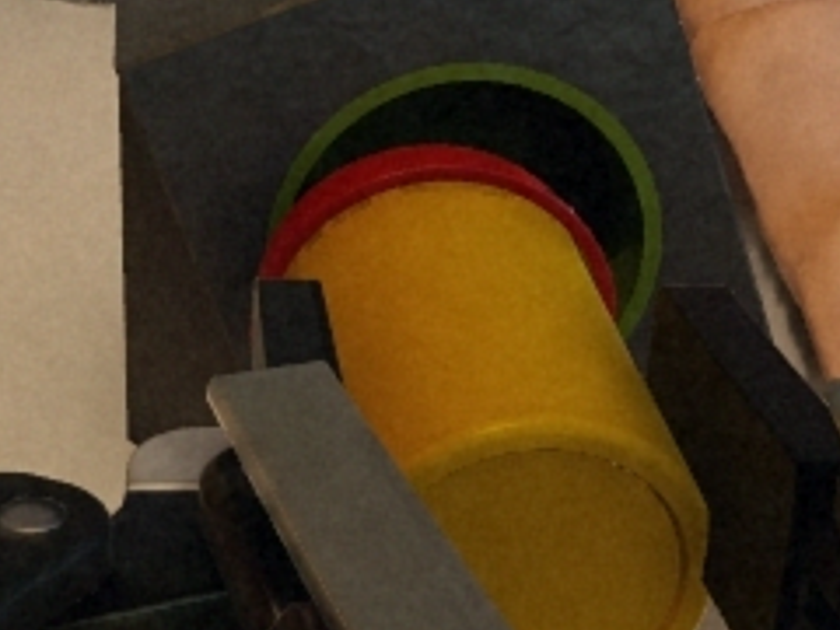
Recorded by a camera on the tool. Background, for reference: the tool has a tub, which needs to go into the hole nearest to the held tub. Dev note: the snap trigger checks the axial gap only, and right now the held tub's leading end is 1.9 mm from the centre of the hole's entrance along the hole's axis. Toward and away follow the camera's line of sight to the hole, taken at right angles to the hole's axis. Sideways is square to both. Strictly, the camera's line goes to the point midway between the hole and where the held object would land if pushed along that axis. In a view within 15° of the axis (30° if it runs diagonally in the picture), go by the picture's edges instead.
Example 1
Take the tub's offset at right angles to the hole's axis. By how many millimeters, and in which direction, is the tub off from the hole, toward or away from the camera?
2.3 mm away from the camera
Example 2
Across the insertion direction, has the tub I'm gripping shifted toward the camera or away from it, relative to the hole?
It has shifted away from the camera.
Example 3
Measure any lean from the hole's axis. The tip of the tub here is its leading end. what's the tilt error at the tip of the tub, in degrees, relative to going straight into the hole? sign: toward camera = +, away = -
+4°
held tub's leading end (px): [420, 296]
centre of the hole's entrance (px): [463, 252]
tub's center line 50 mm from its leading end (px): [511, 541]
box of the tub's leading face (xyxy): [252, 141, 586, 439]
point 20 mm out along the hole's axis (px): [497, 322]
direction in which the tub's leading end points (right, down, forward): [-0.03, -0.38, 0.92]
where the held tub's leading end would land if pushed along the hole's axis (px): [417, 289]
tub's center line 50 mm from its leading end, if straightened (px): [505, 514]
